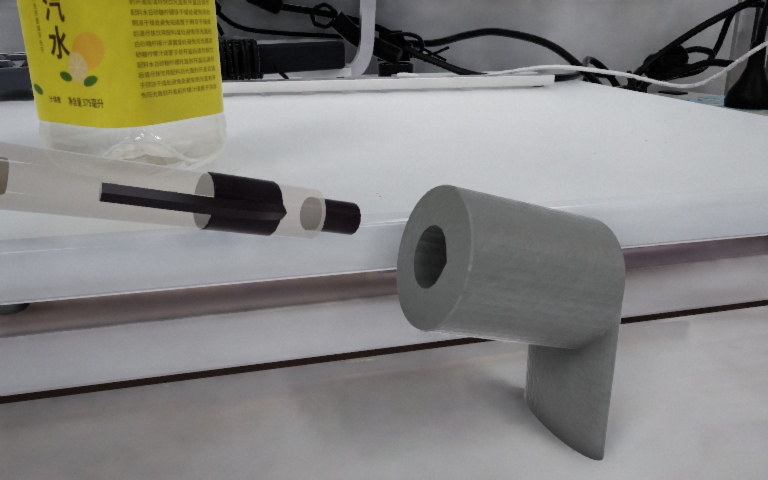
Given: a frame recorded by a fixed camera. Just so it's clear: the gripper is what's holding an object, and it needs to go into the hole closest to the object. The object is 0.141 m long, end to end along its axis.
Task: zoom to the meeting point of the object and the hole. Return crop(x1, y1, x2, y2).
crop(180, 80, 510, 410)
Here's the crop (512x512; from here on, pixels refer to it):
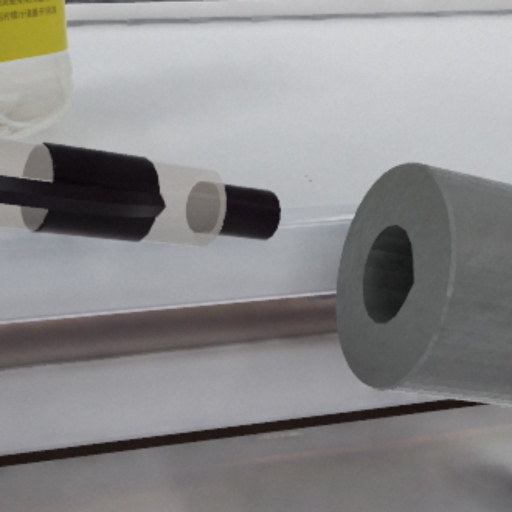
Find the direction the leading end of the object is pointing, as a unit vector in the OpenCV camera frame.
[0.81, 0.08, 0.59]
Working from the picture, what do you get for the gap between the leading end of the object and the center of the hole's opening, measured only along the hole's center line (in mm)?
20 mm
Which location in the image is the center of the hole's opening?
(388, 274)
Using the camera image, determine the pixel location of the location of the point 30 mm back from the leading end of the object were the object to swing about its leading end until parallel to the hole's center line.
(55, 175)
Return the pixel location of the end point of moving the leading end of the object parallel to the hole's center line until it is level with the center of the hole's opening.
(388, 238)
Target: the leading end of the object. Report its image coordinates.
(267, 215)
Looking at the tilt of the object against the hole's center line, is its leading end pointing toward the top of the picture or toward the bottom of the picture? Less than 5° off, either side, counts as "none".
none
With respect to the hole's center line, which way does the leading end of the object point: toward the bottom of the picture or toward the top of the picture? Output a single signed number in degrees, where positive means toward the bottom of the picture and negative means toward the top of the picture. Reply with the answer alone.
-3
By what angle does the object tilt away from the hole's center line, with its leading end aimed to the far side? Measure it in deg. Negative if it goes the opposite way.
11
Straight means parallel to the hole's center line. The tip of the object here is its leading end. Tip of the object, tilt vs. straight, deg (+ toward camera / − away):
-11°
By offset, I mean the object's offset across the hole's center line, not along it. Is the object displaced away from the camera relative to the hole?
Yes
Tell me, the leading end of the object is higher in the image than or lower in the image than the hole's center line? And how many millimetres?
higher, 5 mm
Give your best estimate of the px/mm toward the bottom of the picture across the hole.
6.8
